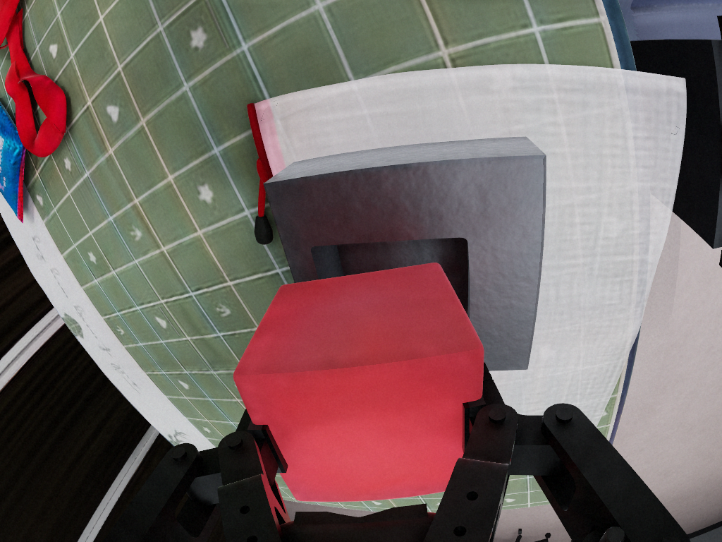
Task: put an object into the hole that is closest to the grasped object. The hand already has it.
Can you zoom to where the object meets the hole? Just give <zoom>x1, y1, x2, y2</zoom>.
<zoom>190, 132, 600, 542</zoom>
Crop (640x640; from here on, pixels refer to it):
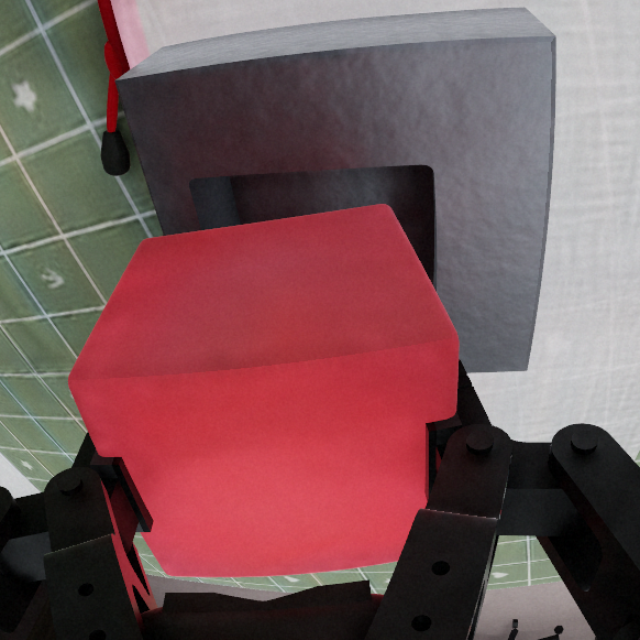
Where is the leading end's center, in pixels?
[281, 323]
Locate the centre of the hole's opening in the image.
[320, 271]
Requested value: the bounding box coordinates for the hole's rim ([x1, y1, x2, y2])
[186, 163, 436, 349]
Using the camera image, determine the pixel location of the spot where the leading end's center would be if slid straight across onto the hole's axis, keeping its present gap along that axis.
[308, 323]
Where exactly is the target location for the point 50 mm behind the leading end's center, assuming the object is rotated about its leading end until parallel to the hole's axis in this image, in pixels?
[238, 459]
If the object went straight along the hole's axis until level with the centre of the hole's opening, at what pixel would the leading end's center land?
[296, 271]
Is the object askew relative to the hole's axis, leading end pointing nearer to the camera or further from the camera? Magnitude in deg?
Further, 13°
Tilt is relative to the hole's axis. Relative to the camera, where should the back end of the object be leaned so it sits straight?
Away from the camera
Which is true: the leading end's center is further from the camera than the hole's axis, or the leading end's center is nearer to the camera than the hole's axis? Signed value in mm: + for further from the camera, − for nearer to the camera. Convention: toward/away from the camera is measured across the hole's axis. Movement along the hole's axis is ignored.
3
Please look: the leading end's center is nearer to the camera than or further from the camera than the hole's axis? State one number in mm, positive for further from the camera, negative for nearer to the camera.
3
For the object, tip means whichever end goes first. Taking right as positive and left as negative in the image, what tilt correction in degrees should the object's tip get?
10°
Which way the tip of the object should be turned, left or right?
It should be turned to the right.
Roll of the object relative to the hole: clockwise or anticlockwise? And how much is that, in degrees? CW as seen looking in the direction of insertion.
0°
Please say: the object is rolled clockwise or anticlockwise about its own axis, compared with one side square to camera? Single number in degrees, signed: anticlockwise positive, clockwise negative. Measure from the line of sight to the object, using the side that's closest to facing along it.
8
